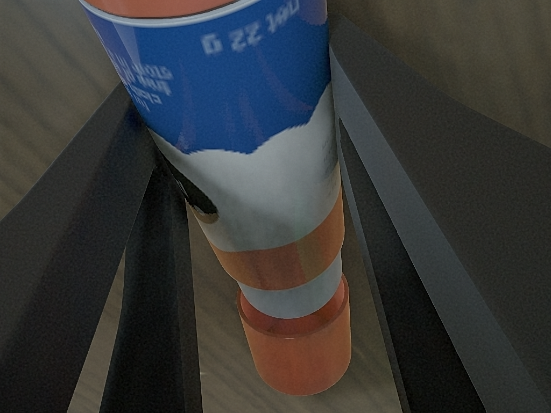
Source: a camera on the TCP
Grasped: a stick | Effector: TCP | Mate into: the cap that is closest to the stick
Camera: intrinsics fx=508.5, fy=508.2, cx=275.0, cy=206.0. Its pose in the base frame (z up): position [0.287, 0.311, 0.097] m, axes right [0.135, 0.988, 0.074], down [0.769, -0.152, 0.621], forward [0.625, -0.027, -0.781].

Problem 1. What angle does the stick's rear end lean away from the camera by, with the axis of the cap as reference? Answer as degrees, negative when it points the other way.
-17

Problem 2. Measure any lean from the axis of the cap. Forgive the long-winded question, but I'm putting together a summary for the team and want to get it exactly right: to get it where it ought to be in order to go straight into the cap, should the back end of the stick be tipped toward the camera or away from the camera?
Away

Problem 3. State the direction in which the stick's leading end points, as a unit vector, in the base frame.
[0.95, 0.05, -0.30]

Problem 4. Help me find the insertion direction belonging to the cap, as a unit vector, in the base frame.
[1.00, 0.00, 0.00]

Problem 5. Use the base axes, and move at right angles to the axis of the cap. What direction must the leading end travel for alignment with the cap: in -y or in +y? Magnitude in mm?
0 mm

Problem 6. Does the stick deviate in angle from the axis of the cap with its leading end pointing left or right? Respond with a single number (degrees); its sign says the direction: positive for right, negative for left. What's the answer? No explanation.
+3

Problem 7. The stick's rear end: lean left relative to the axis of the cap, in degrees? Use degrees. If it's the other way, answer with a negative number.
+3

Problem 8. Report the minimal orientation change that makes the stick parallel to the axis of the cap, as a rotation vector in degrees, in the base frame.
[0, -17, -3]

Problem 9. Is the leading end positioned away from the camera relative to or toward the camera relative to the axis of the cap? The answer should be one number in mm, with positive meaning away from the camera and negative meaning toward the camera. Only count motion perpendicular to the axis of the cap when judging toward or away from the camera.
0
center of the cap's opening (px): (291, 291)
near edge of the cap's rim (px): (299, 334)
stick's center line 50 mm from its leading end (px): (246, 124)
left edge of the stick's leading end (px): (238, 279)
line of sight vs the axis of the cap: 42°
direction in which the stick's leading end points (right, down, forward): [0.15, 0.54, 0.83]
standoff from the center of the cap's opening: 7 mm
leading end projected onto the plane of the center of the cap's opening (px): (293, 290)
